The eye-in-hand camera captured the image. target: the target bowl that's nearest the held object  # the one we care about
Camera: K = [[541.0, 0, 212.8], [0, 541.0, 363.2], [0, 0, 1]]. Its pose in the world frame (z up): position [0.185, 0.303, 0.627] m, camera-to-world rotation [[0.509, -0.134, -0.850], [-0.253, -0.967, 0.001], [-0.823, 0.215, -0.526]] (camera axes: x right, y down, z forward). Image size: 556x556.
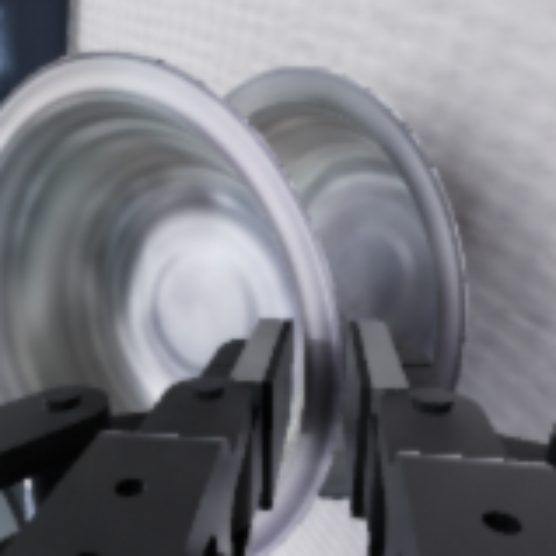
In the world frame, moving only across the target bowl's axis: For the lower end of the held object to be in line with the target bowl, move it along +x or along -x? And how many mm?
+x, 12 mm

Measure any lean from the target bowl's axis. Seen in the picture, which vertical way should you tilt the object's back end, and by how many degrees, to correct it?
Up, 3°

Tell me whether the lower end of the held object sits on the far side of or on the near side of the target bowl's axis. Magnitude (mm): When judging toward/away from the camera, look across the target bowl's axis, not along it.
far side, 12 mm

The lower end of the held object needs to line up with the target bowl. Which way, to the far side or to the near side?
near side

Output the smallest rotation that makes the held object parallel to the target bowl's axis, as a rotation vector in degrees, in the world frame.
[-5, -19, 0]

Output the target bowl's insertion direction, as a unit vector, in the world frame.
[0.00, 0.00, -1.00]

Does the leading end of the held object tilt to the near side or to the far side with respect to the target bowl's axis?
far side

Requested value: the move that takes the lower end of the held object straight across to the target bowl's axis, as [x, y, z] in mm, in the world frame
[11.8, -1.1, 0.0]
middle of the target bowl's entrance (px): x=273, y=299
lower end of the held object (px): x=203, y=314
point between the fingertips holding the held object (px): x=318, y=377
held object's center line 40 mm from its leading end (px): x=112, y=340
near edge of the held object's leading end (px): x=299, y=292
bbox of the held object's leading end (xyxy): [123, 199, 302, 419]
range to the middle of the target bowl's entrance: 17.7 cm
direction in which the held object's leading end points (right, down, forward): [0.59, -0.24, 0.77]
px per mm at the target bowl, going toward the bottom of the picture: 3.1
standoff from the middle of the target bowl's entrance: 20 mm
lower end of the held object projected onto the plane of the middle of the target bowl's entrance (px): x=251, y=304
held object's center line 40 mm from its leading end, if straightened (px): x=85, y=337
